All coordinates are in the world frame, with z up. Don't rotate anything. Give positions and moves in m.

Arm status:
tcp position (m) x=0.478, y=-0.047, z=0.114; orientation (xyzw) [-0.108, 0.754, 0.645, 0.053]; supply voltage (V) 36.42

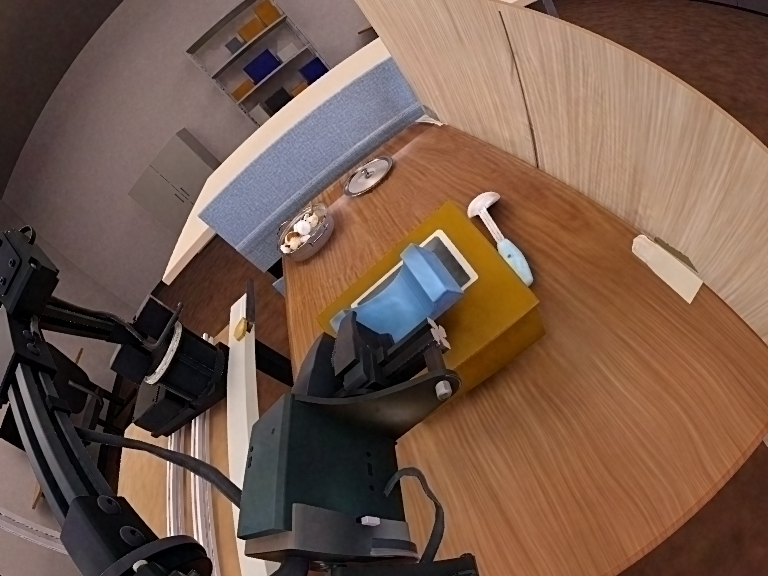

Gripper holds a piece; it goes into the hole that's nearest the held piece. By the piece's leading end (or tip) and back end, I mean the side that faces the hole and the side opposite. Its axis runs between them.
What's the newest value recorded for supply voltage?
36.42 V
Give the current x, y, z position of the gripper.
x=0.478, y=-0.047, z=0.114
